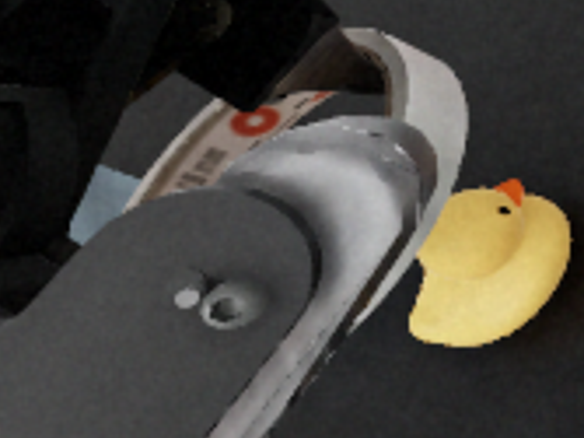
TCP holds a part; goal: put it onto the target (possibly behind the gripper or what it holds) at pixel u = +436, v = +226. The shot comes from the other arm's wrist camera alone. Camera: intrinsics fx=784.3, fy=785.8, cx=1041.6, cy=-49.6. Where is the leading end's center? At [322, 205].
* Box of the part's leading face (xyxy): [166, 55, 471, 397]
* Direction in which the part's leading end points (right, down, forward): [0.27, 0.53, 0.81]
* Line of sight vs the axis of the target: 45°
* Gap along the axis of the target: 39 mm
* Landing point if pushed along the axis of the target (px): [440, 231]
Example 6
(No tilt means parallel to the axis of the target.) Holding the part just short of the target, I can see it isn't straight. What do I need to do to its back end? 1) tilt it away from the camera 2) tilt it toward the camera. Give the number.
2
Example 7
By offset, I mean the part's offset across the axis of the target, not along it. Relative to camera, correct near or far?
Far
